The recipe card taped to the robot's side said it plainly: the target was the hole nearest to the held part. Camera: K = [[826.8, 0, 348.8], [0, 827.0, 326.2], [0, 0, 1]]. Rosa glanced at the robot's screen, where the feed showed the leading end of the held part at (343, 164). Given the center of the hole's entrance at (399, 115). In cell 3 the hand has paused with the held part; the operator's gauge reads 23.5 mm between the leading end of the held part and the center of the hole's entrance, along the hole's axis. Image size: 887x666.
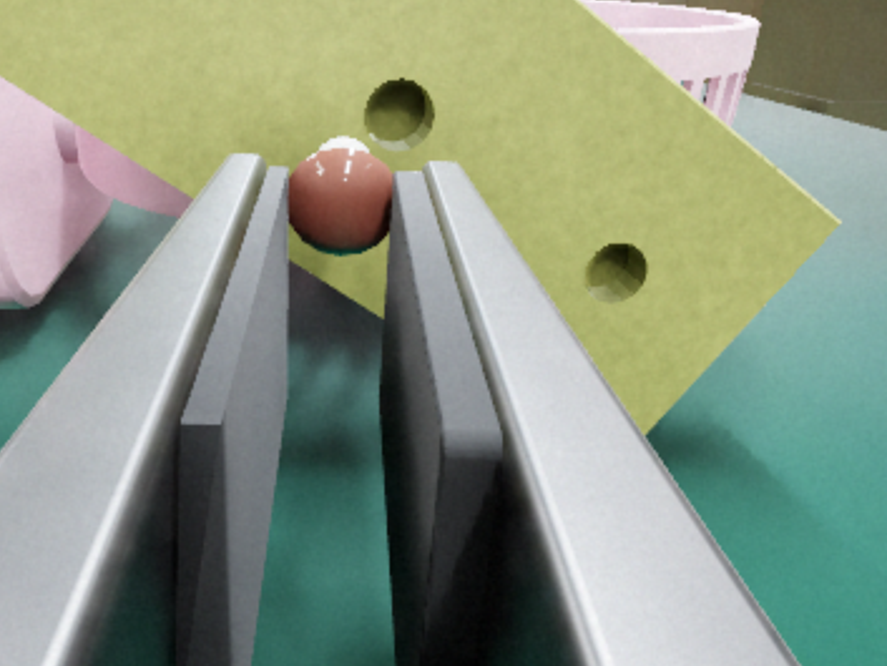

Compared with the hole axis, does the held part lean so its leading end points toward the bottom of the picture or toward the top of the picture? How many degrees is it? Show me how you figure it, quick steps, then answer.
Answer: Leading end at (343, 164)
10 mm back along its center line: (342, 206)
If it were straight, that would be at (351, 185)
The difference has a component of 21.6 px toward the bottom of the picture
At about 9.32 px/mm, that's 21.6 / 9.32 = 2.3 mm
Its tail end leans asin(2.3 / 10) = 13° that way, so its leading end points toward the top of the picture
Answer: up, 13 degrees

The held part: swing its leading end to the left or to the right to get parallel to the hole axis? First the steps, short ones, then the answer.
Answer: Leading end at (343, 164)
10 mm back along its center line: (342, 206)
If it were straight, that would be at (351, 185)
The difference has a component of 8.5 px to the left
At about 9.48 px/mm, that's 8.5 / 9.48 = 0.9 mm
Its tail end leans asin(0.9 / 10) = 5° that way, so its leading end points to the right
Answer: left

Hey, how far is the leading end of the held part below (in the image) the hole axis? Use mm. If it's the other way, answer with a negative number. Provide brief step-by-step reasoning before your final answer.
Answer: Leading end at (343, 164), hole at (399, 115)
Gap along the axis ≈ 23.5 mm
Pushed straight in, it lands at (330, 128)
Its miss has a component of 11.8 px toward the bottom of the picture
Scale that way ≈ 7.17 px/mm
Offset = 11.8 / 7.17 = 1.6 mm
Answer: 1.6

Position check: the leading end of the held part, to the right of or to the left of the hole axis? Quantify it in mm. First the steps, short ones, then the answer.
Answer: Leading end at (343, 164), hole at (399, 115)
Gap along the axis ≈ 23.5 mm
Pushed straight in, it lands at (330, 128)
Its miss has a component of 68.8 px to the left
Scale that way ≈ 7.02 px/mm
Offset = 68.8 / 7.02 = 9.8 mm
Answer: left, 9.8 mm
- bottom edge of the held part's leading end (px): (343, 190)
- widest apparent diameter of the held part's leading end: 59 px
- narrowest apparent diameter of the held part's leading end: 53 px
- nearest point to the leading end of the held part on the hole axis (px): (427, 148)
